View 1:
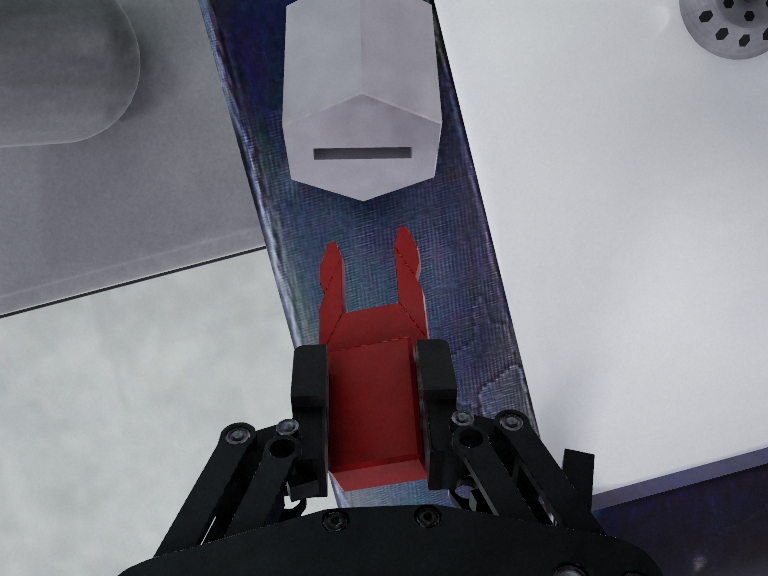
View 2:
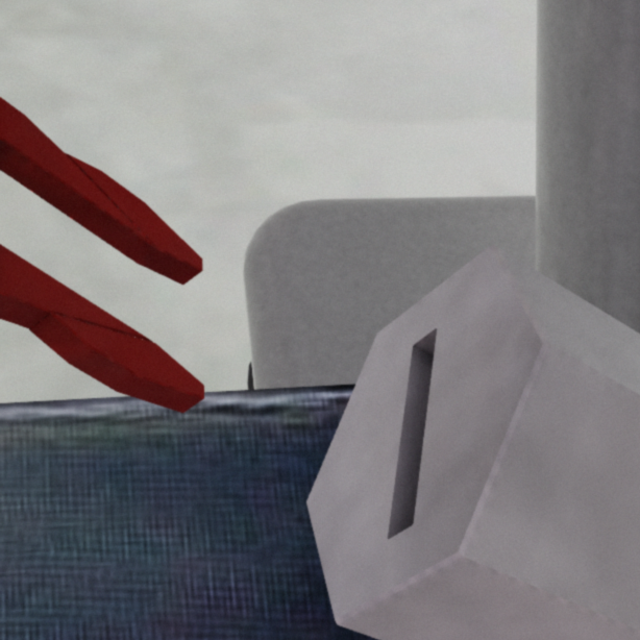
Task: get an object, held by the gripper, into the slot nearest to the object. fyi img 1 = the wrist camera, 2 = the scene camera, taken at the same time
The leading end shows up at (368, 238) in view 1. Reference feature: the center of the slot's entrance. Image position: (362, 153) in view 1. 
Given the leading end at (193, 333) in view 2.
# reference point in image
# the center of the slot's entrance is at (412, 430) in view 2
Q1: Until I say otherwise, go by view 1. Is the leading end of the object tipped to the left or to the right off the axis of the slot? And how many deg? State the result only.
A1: 1° left
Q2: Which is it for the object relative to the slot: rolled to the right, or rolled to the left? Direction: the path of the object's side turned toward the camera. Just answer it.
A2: left
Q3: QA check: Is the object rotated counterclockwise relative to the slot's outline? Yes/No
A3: Yes
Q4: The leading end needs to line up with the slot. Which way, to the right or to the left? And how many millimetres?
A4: 0.9 mm left
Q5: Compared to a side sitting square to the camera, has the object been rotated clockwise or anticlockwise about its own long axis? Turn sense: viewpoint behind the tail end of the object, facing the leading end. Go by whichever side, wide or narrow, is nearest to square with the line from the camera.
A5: anticlockwise
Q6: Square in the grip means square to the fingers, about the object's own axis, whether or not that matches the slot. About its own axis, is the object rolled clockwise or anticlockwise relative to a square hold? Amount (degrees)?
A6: 15° anticlockwise
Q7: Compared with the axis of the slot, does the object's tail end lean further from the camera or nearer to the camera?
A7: nearer
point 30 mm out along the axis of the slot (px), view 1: (365, 235)
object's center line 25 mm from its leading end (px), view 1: (371, 303)
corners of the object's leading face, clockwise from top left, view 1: (326, 242), (407, 225), (409, 233), (330, 250)
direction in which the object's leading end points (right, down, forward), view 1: [-0.05, -0.76, 0.65]
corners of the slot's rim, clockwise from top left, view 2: (412, 345), (437, 327), (413, 524), (387, 540)
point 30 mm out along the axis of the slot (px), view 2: (203, 330)
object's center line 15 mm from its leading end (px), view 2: (85, 262)
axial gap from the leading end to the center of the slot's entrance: 31.0 mm
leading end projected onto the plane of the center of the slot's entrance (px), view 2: (411, 436)
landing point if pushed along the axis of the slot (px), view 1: (365, 153)
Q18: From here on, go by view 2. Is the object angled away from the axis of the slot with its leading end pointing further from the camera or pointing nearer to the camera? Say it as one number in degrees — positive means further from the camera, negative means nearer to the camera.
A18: 12
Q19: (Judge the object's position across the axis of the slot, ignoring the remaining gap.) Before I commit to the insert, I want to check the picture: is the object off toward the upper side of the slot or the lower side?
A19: It's off toward the lower side in the picture.
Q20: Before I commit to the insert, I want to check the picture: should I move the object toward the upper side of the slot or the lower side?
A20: Move it toward the upper side in the picture.
